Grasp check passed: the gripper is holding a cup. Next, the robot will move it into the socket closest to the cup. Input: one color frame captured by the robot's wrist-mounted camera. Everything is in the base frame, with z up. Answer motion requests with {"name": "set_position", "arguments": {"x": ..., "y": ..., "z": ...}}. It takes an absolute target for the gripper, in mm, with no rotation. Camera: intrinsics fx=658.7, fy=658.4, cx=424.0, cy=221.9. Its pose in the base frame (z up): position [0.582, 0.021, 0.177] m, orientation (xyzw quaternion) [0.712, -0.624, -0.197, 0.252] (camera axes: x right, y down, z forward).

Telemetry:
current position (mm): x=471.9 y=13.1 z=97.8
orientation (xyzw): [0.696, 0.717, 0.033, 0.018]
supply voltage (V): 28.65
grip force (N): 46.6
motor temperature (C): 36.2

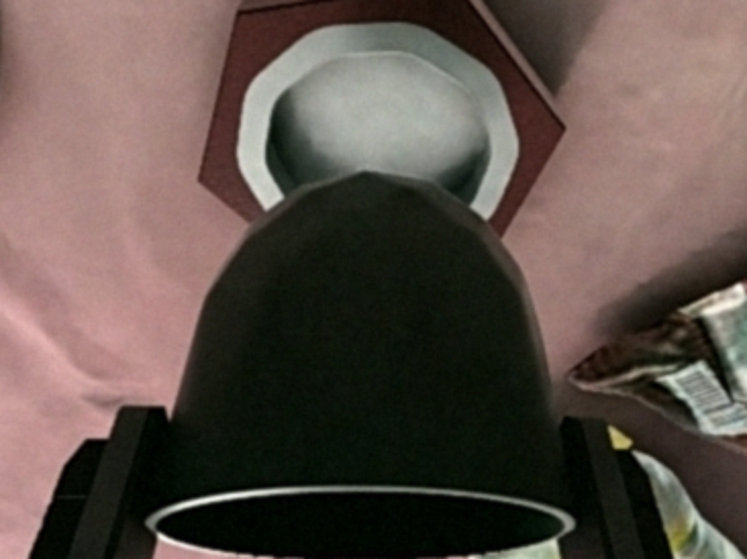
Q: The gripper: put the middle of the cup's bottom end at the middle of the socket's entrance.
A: {"name": "set_position", "arguments": {"x": 473.2, "y": 13.1, "z": 67.2}}
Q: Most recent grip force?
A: 46.6 N
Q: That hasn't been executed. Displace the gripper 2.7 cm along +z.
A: {"name": "set_position", "arguments": {"x": 471.9, "y": 13.1, "z": 124.8}}
